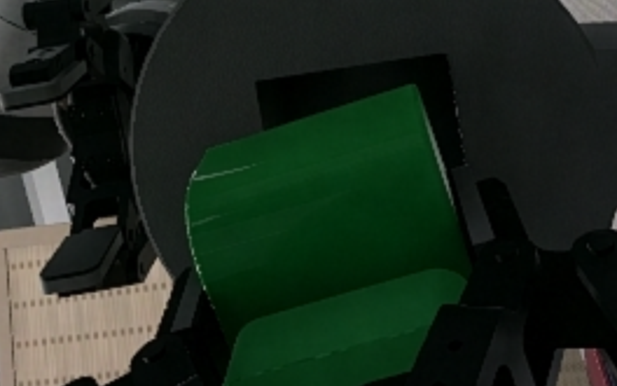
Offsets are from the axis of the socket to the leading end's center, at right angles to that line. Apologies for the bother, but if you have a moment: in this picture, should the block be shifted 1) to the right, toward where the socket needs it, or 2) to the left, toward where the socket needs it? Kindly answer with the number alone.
1

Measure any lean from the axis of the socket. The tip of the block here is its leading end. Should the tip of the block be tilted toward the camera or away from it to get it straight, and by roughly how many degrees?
Away from the camera, 2°

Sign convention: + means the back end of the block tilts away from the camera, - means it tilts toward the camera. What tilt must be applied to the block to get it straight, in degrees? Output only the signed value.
-2

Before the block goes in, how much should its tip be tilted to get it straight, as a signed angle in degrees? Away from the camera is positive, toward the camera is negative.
+2°

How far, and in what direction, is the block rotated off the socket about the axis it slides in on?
9 degrees counterclockwise

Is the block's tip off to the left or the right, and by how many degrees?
The left, 5°

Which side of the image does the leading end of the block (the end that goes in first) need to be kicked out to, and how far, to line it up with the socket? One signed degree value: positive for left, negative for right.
-5°

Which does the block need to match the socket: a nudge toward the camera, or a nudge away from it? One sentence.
It needs a nudge toward the camera.
